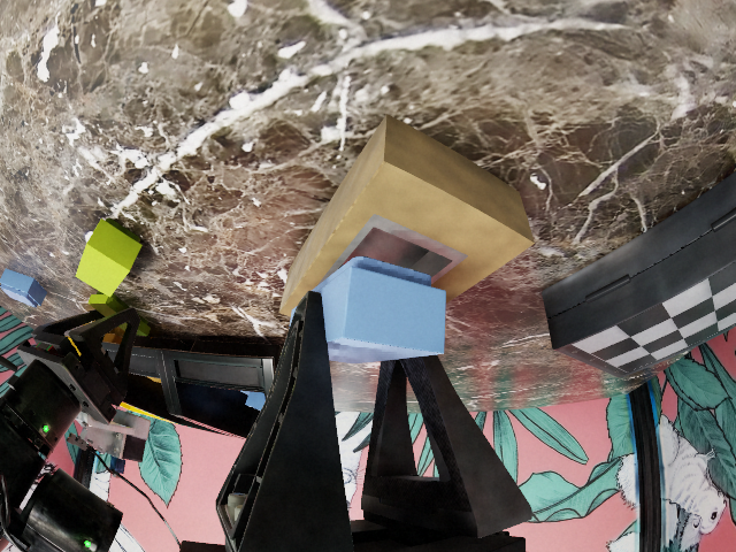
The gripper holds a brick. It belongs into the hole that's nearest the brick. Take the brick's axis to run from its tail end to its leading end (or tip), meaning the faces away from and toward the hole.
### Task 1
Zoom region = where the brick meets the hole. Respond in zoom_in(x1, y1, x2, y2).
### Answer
zoom_in(240, 100, 580, 440)
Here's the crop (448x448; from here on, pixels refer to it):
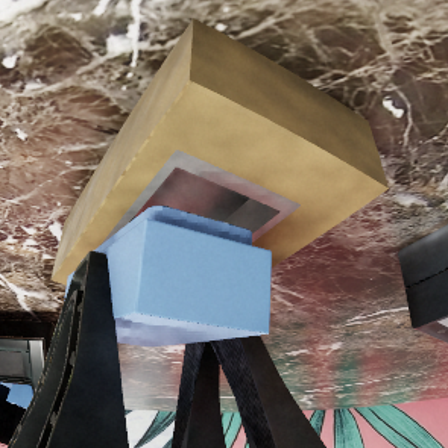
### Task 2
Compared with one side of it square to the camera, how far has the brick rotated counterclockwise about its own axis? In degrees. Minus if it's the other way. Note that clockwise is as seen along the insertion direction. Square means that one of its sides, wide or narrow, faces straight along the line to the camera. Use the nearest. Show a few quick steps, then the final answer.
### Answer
Across its leading end, its midline runs from [108, 238] to [195, 258]
Square to the camera, that would run from [105, 243] to [201, 253]
So it's rolled about 23° clockwise
=> -23
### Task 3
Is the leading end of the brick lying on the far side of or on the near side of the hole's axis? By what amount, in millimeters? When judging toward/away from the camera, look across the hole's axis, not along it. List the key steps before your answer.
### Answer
Leading end at [153, 248], hole at [173, 244]
Gap along the axis ≈ 13.2 mm
Pushed straight in, it lands at [157, 210]
Its miss has a component of 32.7 px to the near side
Scale that way ≈ 1.83 px/mm
Offset = 32.7 / 1.83 = 17.9 mm
=> Near side, 17.9 mm
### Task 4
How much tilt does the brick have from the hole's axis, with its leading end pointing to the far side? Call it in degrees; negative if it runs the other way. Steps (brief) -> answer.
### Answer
If it were straight, the brick would be seen about 59° from end-on
It's seen about 72° from end-on
Its tail end leans 72 - 59 = 13° to the far side, so its leading end points to the near side
=> -13
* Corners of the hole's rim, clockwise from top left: [176, 166], [281, 211], [172, 294], [90, 269]
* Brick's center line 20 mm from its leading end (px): [146, 321]
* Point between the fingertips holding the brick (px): [155, 282]
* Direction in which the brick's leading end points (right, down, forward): [0.09, -0.94, 0.34]
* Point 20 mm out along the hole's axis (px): [169, 300]
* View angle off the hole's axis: 58 deg
